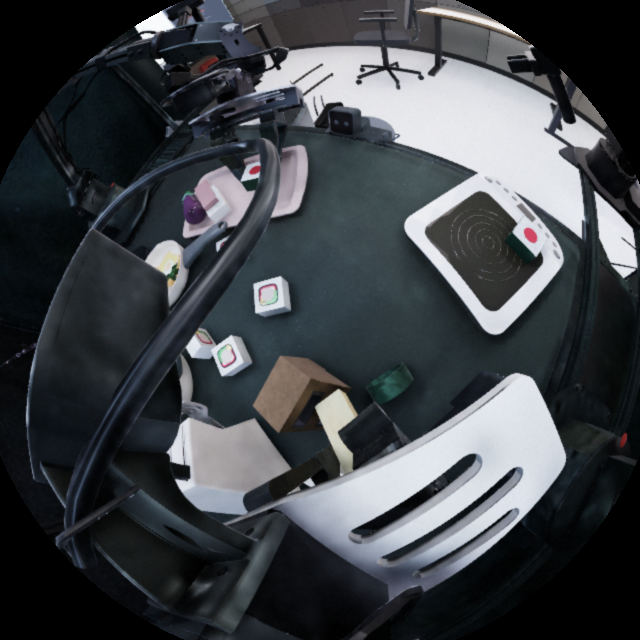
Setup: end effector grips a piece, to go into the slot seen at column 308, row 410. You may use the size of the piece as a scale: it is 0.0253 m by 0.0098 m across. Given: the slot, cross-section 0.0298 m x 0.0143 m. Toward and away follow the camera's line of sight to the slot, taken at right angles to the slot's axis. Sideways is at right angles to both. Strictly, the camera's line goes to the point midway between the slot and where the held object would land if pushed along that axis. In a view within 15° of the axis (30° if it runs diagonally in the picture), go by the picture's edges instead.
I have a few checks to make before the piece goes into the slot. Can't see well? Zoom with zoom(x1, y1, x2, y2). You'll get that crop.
zoom(280, 360, 380, 460)
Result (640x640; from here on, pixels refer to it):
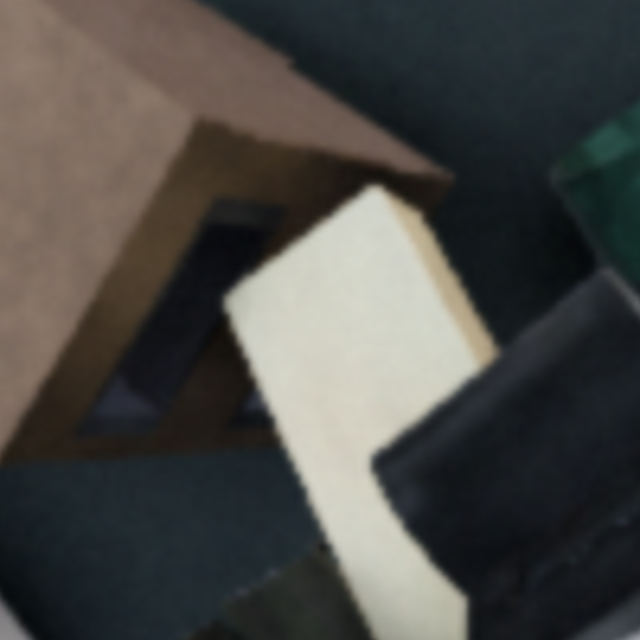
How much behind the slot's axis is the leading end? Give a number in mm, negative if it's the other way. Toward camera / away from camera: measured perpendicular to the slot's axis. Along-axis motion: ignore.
+2
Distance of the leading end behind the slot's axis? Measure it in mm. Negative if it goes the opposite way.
+2
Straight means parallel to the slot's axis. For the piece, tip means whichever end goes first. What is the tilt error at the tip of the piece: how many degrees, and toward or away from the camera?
8° away from the camera
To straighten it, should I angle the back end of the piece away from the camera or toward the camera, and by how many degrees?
Away from the camera, 8 degrees
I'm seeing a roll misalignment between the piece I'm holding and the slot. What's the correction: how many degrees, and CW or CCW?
8° CCW
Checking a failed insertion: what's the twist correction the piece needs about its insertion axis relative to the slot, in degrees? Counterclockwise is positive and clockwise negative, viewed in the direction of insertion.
8°
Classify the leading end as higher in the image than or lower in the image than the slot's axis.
Higher
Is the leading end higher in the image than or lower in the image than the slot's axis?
Higher
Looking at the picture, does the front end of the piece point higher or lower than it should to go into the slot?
higher
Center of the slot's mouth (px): [182, 322]
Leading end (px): [318, 252]
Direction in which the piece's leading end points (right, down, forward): [-0.34, -0.54, 0.77]
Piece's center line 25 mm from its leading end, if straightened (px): [470, 362]
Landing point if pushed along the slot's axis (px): [274, 219]
